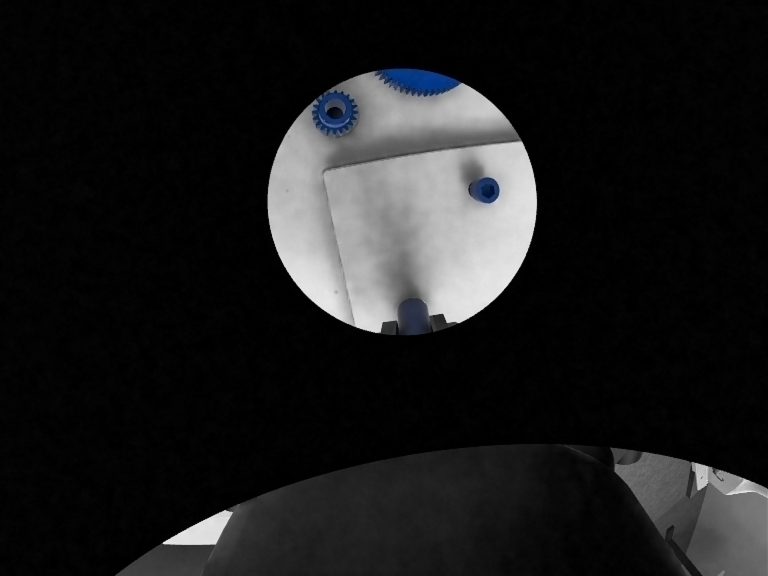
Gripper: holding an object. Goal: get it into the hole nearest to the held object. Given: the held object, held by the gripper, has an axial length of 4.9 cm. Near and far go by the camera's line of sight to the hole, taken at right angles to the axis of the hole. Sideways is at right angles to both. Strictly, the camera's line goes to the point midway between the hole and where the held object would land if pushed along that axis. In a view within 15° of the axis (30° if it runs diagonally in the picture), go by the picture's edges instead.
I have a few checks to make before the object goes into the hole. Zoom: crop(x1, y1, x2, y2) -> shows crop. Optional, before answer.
crop(360, 270, 460, 370)
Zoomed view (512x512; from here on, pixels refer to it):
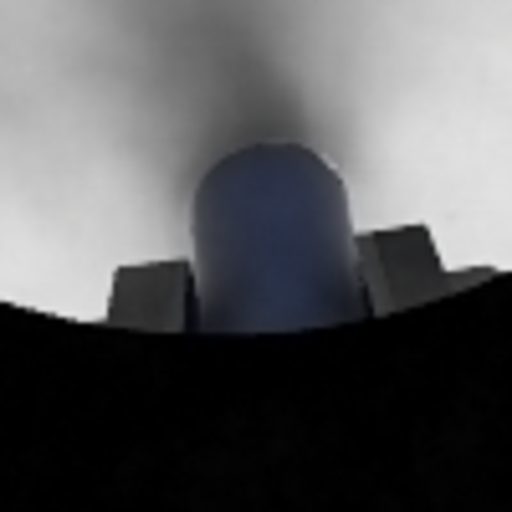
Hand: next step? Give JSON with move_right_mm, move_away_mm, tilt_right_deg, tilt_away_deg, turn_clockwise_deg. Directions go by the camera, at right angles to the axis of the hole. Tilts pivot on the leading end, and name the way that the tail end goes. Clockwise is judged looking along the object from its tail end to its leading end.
{"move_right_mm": -0.3, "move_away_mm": 2.1, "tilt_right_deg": 12, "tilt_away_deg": -4, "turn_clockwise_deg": 0}
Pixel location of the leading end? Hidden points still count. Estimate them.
(269, 211)
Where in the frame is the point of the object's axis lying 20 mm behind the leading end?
(282, 320)
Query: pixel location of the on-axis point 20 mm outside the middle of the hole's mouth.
(317, 295)
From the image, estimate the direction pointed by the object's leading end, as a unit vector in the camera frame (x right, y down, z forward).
[0.01, -0.45, 0.89]
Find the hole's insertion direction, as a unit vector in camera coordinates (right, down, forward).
[-0.15, -0.30, 0.94]
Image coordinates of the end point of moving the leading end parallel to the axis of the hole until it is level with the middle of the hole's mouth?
(264, 202)
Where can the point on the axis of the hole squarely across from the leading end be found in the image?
(276, 228)
